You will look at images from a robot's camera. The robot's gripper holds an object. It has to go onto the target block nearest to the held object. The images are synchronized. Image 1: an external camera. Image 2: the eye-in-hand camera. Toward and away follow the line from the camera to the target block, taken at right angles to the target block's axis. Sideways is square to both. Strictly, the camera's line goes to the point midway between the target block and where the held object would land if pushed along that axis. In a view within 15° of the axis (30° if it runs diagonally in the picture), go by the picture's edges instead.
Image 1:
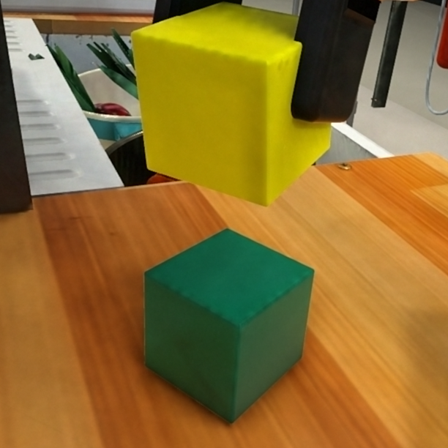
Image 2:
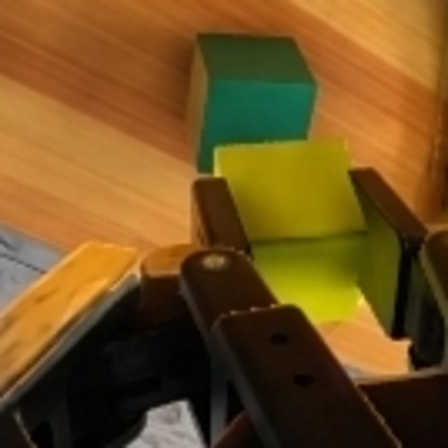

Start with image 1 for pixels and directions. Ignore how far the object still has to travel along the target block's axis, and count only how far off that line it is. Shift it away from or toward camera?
Toward
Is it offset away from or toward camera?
Away
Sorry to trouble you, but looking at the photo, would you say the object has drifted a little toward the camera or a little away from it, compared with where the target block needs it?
away
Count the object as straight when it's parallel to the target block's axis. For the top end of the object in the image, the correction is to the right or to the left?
right
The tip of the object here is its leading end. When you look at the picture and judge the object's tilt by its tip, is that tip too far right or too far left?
The tip is too far right.
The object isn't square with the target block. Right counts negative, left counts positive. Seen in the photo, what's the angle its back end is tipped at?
4.8°
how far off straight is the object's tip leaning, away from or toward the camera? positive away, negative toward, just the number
+5.4°
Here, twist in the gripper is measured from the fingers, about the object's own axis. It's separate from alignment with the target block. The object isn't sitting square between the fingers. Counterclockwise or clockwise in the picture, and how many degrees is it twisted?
Counterclockwise, 1.9°
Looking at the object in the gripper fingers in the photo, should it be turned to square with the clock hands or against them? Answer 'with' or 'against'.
with
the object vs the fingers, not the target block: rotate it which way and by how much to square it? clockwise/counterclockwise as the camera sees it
clockwise, 1.9°
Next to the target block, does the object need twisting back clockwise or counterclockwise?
clockwise
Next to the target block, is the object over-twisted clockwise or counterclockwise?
counterclockwise
